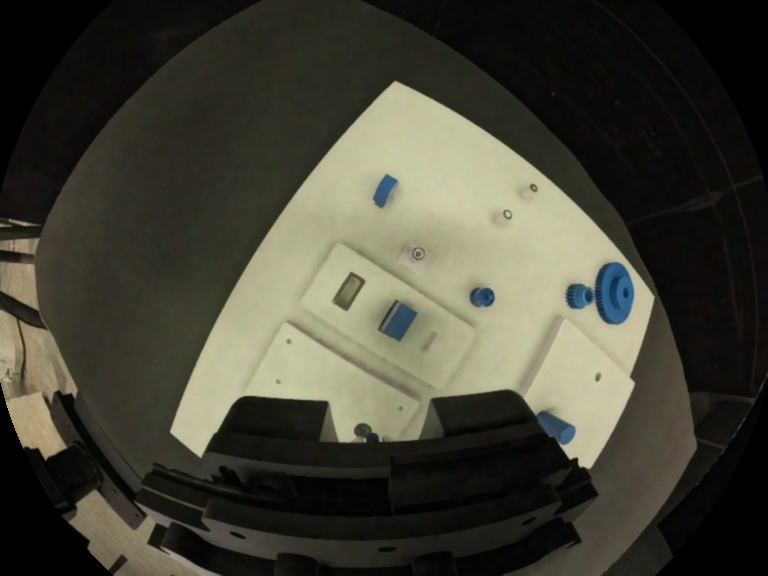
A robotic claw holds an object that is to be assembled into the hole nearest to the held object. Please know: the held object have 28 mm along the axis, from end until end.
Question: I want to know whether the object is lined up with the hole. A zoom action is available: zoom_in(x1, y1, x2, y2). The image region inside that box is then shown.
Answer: zoom_in(330, 380, 430, 480)
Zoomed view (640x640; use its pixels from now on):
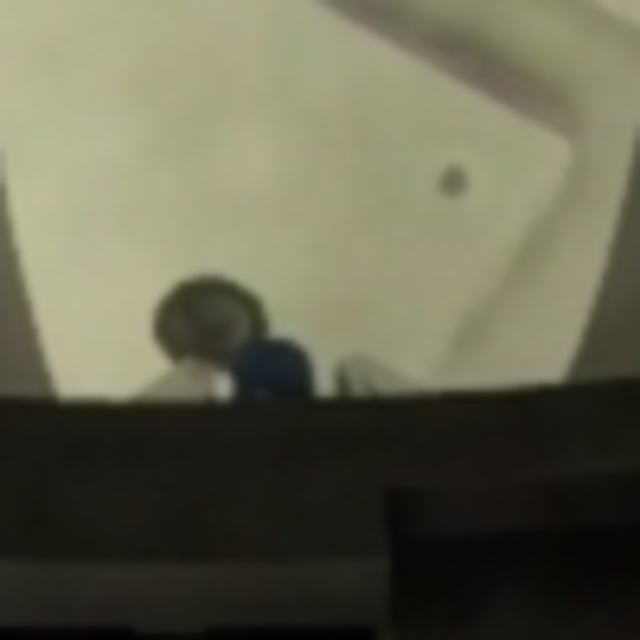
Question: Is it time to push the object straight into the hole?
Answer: No. Move the object 6.2 mm left and 3.5 mm away from the camera. Then slide it straight in.
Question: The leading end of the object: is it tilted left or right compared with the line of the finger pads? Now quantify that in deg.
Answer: Left, 0.2°
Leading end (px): (272, 370)
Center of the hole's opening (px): (210, 327)
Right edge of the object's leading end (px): (313, 368)
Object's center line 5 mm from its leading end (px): (273, 391)
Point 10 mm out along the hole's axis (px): (211, 367)
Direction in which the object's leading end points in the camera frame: [-0.07, 0.08, 0.99]
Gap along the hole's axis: 17.7 mm
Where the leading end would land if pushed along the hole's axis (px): (265, 297)
